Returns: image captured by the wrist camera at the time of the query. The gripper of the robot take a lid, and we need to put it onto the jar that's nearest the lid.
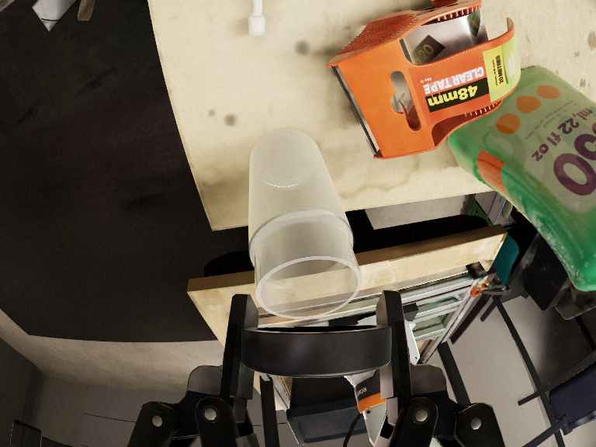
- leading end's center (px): [316, 328]
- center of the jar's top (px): [309, 292]
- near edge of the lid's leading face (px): [307, 333]
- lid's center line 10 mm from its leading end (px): [316, 356]
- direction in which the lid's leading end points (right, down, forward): [-0.01, -0.95, 0.32]
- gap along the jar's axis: 16.1 mm
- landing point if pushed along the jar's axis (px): [309, 291]
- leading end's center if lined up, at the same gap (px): [316, 329]
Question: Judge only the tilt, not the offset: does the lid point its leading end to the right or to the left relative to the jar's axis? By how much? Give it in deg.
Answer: 9.7 degrees right
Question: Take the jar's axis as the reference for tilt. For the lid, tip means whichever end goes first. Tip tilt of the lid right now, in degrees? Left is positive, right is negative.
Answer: -9.7°
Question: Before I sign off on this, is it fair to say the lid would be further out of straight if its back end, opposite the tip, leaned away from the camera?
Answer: Yes
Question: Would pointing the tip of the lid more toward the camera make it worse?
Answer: Yes
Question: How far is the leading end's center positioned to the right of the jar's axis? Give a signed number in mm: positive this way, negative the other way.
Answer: -0.2
